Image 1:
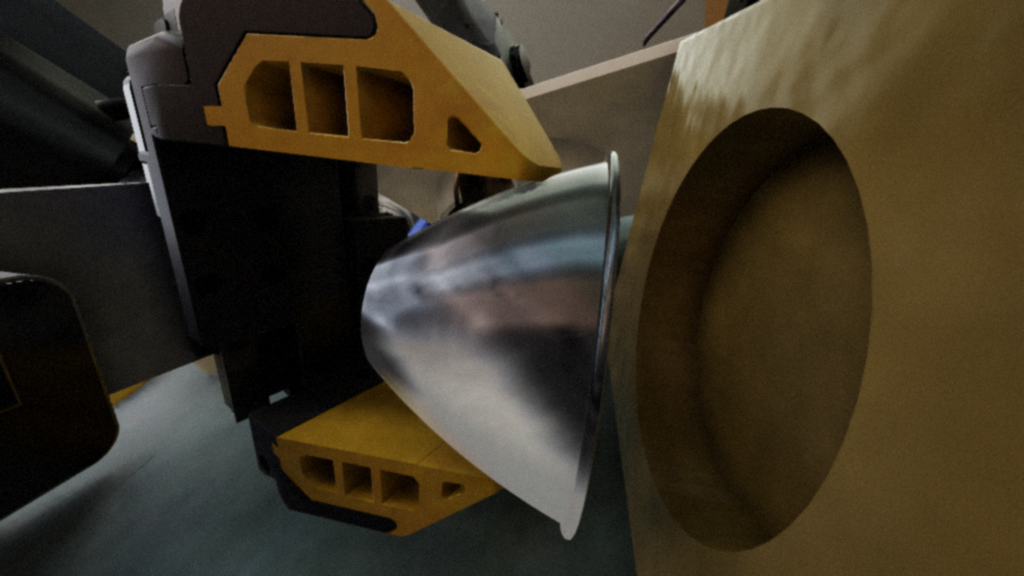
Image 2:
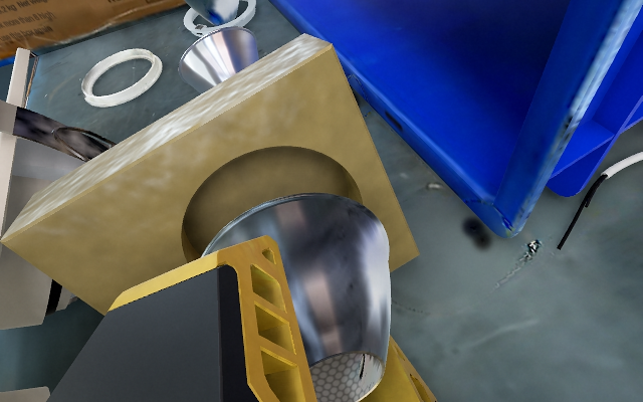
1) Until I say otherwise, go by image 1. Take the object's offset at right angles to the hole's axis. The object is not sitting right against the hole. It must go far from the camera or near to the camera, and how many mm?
Near to the camera, by 5.3 mm.
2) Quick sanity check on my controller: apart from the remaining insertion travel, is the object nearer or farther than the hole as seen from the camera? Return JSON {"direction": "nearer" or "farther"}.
{"direction": "farther"}
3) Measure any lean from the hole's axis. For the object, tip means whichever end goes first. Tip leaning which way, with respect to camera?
Toward the camera.
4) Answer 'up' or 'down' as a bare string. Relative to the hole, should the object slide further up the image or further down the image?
up
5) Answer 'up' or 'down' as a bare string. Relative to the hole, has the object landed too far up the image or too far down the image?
down
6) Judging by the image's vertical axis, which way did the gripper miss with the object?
Down
